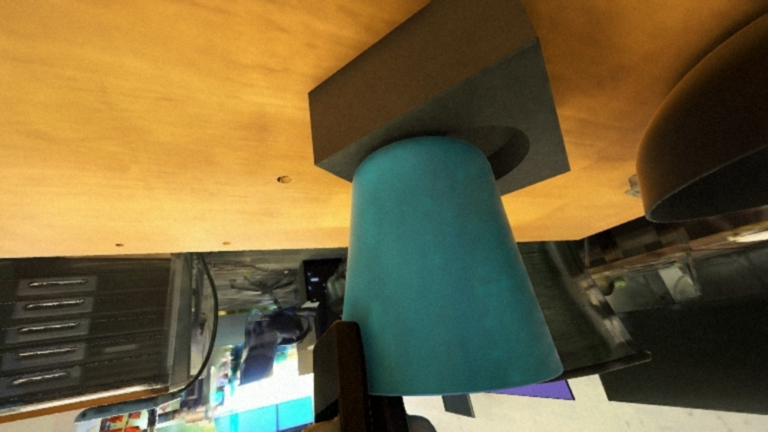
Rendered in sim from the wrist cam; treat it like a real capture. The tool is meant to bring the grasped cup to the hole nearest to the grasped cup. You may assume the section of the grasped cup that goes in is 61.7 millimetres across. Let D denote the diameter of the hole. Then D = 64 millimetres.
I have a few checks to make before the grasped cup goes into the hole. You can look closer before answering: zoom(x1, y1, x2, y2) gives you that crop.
zoom(240, 0, 650, 410)
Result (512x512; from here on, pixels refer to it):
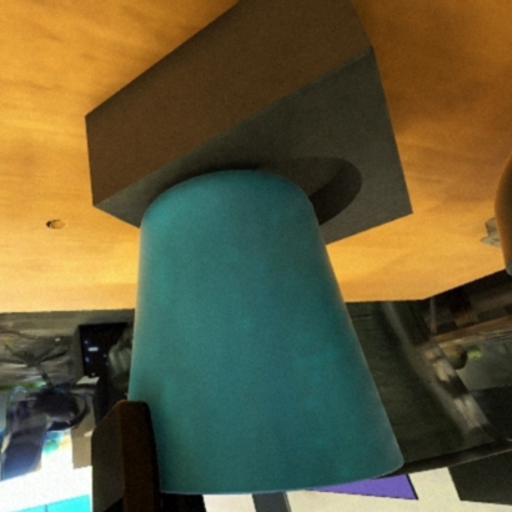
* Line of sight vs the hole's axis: 63 degrees
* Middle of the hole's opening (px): (276, 209)
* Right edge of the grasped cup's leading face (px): (299, 193)
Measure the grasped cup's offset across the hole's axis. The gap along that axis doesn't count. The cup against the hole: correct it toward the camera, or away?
away
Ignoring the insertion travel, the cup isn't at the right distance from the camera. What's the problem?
It's too close to the camera.
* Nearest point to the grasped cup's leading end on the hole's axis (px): (278, 215)
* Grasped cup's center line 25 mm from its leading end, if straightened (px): (237, 273)
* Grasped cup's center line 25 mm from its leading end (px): (230, 274)
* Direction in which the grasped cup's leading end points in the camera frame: [-0.08, -0.94, 0.33]
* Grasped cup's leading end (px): (222, 209)
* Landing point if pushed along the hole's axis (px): (221, 202)
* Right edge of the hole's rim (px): (361, 185)
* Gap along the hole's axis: 3 mm
